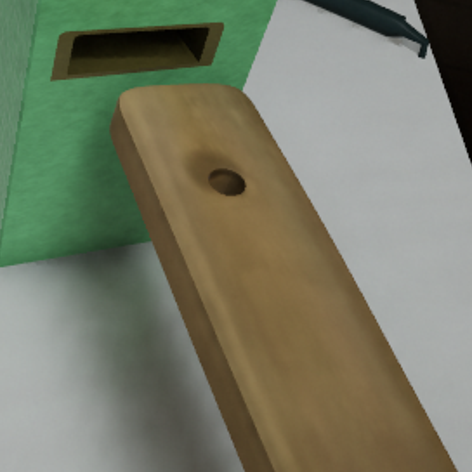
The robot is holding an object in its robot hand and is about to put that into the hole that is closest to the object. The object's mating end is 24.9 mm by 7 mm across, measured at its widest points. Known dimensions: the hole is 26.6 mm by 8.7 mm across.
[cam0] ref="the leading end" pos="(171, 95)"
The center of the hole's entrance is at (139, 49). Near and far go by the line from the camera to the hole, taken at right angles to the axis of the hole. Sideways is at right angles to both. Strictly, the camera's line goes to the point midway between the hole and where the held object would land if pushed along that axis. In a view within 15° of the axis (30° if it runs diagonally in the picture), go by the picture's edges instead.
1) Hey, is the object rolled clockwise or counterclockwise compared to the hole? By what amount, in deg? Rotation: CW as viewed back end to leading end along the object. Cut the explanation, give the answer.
1° counterclockwise

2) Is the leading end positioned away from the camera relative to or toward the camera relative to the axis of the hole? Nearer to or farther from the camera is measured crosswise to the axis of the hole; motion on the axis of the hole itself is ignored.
Away

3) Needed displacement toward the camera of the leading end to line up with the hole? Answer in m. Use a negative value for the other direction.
0.0048

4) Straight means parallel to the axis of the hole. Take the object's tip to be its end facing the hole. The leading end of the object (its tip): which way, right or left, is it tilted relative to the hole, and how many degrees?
Right, 6°

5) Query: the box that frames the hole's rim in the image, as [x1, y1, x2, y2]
[66, 24, 211, 75]

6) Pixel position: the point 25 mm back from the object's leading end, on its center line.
(226, 209)

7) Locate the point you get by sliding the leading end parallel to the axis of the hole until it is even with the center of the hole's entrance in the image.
(151, 64)

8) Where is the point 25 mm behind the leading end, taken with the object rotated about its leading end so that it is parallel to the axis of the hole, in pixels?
(240, 199)
